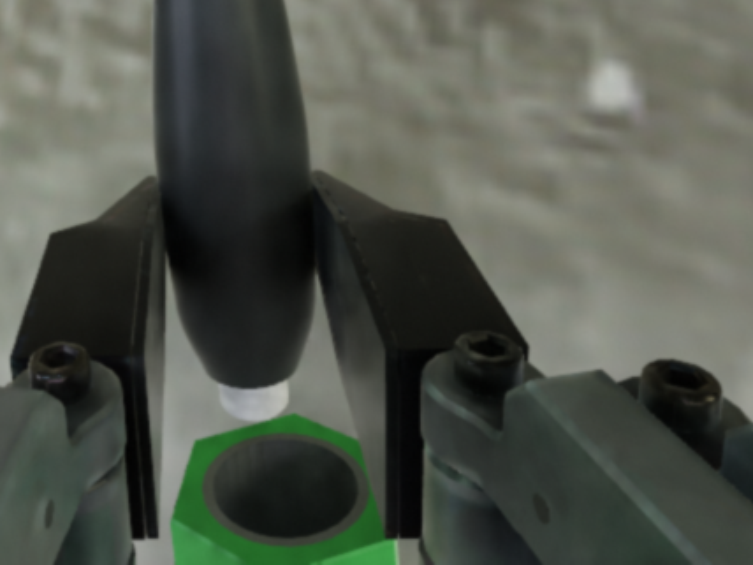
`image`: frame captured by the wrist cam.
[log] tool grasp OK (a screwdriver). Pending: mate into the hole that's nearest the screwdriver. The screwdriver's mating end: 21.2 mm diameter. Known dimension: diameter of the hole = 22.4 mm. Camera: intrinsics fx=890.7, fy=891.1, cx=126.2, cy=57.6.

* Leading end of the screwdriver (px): (254, 401)
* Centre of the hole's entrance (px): (284, 484)
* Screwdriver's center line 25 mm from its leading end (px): (241, 255)
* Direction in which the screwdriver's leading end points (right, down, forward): [0.12, 0.96, 0.26]
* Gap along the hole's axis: 14.7 mm
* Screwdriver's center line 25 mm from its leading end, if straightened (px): (240, 251)
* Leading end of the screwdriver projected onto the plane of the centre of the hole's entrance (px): (262, 484)
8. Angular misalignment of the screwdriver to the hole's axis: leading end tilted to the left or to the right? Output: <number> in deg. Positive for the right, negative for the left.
0
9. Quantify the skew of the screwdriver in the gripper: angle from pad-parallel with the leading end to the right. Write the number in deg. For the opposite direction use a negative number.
3
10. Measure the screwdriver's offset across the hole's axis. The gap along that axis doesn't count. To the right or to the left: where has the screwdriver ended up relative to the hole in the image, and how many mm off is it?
To the left, 3.3 mm
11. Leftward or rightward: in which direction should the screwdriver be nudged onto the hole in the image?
Rightward
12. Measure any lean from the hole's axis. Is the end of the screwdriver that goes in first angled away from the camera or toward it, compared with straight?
away
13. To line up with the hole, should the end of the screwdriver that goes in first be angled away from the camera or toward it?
toward
